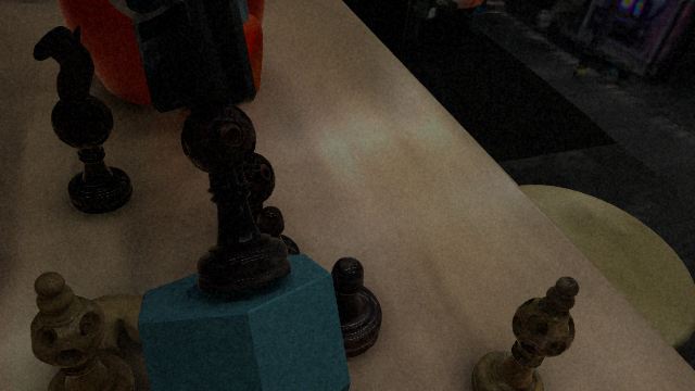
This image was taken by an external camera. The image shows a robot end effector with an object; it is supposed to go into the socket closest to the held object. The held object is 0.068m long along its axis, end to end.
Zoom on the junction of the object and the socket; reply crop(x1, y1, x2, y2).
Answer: crop(120, 90, 400, 370)
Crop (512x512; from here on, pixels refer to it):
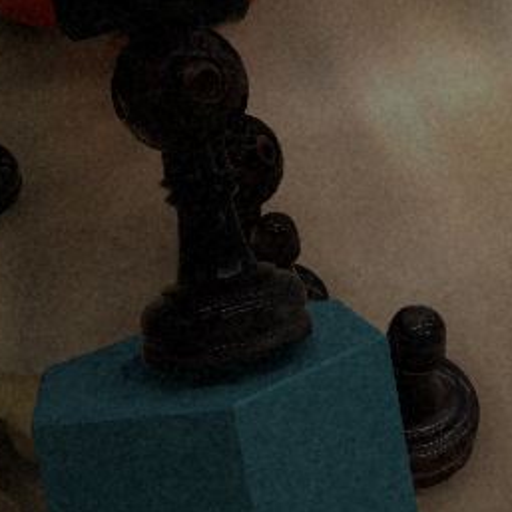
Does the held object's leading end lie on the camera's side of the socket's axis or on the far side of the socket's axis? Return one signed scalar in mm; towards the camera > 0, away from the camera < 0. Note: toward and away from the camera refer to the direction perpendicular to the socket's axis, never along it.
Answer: 10.3
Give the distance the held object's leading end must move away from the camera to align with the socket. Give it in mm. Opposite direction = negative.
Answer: 10.3
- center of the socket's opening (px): (207, 351)
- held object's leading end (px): (231, 345)
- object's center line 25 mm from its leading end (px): (201, 198)
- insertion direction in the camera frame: [0.16, 0.98, 0.13]
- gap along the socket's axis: 2.7 mm
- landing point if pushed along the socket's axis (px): (234, 361)
